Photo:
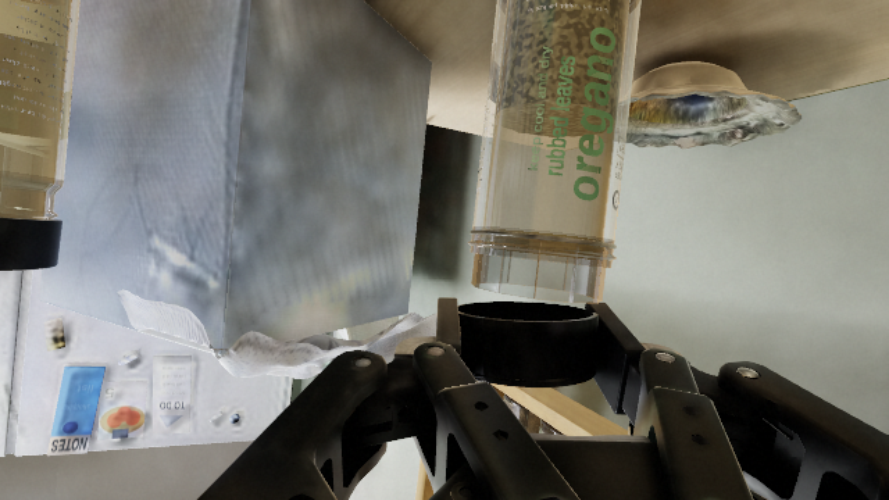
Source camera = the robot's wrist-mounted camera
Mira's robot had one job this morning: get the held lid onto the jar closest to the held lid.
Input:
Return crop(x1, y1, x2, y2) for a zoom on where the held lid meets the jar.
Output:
crop(390, 200, 660, 470)
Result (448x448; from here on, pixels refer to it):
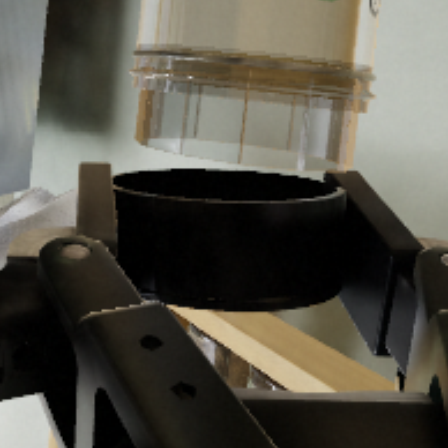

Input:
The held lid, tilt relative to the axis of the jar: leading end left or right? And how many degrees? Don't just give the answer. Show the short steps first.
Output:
Leading end at [220, 182]
10 mm back along its center line: [219, 230]
If it were straight, that would be at [215, 230]
The difference has a component of 4.5 px right
At about 4.85 px/mm, that's 4.5 / 4.85 = 0.9 mm
Its back end leans asin(0.9 / 10) = 5° that way, so its leading end points left
Final answer: Left, 5°

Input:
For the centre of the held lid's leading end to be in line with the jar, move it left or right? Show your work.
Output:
Leading end at [220, 182], jar at [240, 153]
Gap along the axis ≈ 7.0 mm
Pushed straight on, it lands at [224, 149]
Its miss has a component of 16.4 px left
Scale that way ≈ 4.92 px/mm
Offset = 16.4 / 4.92 = 3.3 mm
Final answer: Right

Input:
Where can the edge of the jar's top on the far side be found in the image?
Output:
[240, 144]

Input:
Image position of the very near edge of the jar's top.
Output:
[240, 164]

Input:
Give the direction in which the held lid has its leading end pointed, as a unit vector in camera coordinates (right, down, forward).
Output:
[0.01, -1.00, -0.01]
